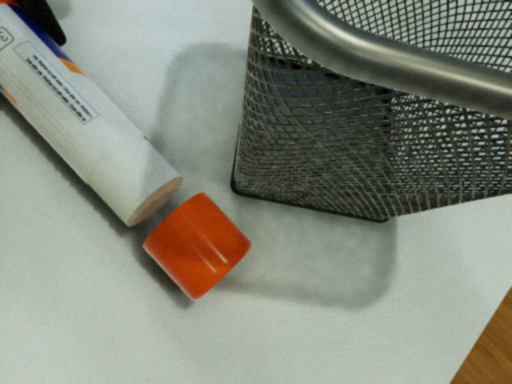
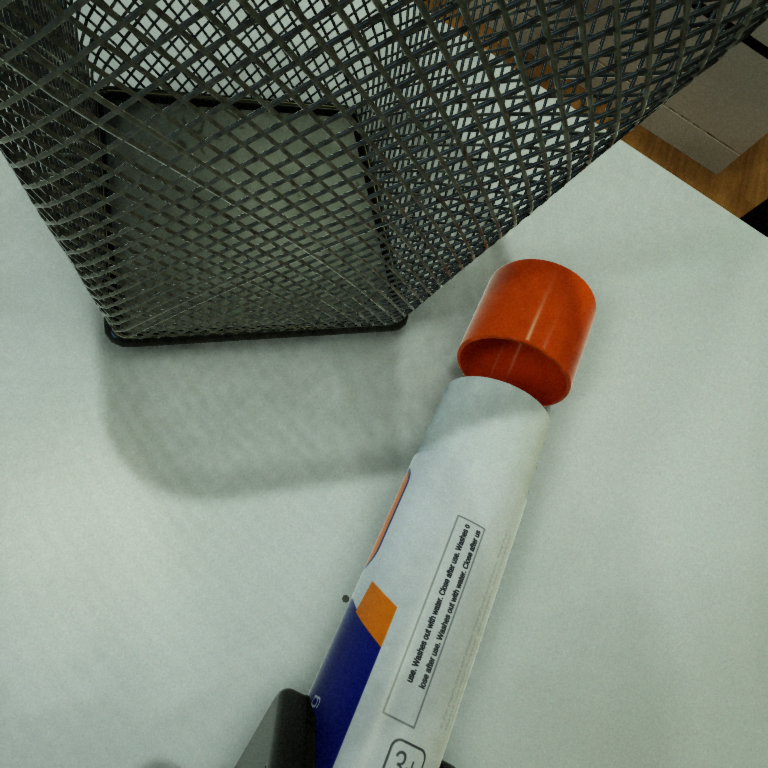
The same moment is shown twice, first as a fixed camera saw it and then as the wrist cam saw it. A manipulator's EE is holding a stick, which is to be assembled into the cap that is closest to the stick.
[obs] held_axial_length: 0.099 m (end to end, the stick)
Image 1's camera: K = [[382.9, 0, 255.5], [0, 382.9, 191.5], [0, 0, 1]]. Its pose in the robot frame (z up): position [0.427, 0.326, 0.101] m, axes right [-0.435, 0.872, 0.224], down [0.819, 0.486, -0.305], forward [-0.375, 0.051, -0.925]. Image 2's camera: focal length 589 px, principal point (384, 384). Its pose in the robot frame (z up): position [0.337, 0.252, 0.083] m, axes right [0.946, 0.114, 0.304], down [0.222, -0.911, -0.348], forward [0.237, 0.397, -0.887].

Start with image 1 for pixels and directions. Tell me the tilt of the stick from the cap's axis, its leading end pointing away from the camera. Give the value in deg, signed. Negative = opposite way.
0
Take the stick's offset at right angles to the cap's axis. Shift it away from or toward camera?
Toward
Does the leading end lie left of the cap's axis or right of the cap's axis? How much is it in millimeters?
left, 0.5 mm
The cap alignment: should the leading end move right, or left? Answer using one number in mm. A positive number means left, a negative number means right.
-0.5
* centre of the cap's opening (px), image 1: (174, 219)
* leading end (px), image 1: (155, 201)
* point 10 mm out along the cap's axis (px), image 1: (155, 198)
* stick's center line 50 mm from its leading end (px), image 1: (60, 100)
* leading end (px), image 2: (495, 409)
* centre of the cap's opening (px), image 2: (511, 373)
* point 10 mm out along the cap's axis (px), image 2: (497, 408)
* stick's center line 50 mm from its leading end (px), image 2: (413, 622)
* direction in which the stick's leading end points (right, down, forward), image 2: [0.40, -0.80, 0.45]
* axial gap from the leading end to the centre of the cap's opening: 9.3 mm
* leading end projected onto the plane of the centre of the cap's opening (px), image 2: (508, 376)
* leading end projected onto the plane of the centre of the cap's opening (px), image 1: (174, 221)
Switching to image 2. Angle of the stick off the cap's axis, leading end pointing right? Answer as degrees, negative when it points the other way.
0
